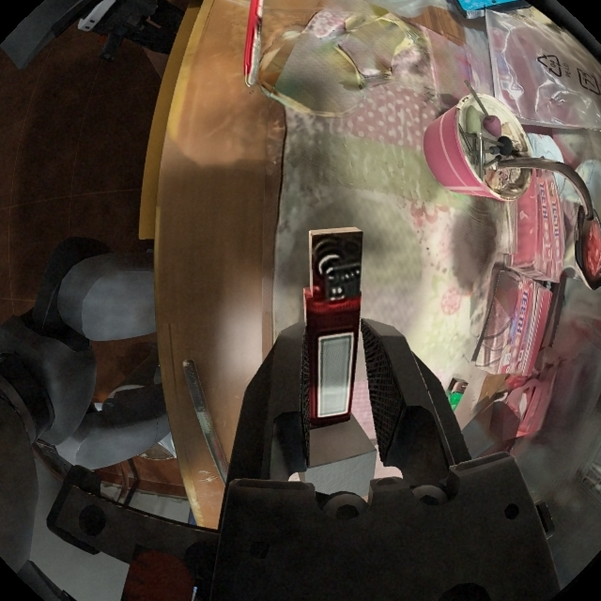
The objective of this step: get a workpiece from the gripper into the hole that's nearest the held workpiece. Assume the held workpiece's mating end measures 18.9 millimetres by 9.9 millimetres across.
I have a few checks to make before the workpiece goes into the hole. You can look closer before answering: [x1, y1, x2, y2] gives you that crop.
[230, 300, 410, 480]
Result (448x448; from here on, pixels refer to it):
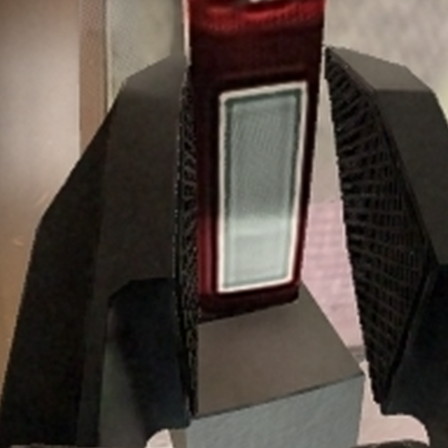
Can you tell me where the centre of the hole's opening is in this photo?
(231, 299)
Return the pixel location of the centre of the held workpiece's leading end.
(245, 294)
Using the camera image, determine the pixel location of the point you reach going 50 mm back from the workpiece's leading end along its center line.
(247, 77)
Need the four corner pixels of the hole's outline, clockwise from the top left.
(176, 294), (270, 274), (287, 304), (188, 326)
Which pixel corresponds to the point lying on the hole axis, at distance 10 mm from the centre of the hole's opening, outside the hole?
(229, 259)
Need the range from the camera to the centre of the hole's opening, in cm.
13.5 cm
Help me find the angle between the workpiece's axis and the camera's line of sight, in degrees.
39 degrees
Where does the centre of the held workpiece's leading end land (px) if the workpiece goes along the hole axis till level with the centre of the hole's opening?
(245, 300)
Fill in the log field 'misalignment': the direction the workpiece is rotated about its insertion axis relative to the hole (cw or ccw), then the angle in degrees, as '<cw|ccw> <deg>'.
cw 8
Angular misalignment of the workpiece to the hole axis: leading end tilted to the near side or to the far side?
Far side
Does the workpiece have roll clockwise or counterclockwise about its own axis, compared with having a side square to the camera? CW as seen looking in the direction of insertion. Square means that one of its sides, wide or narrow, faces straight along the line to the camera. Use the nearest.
Counterclockwise
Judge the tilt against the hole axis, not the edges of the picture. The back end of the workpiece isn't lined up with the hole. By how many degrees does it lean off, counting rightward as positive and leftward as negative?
+2°
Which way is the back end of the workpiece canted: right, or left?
It's canted right.
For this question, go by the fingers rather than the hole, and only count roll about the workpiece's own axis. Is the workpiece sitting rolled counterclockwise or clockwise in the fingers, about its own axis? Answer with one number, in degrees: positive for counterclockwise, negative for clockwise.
7
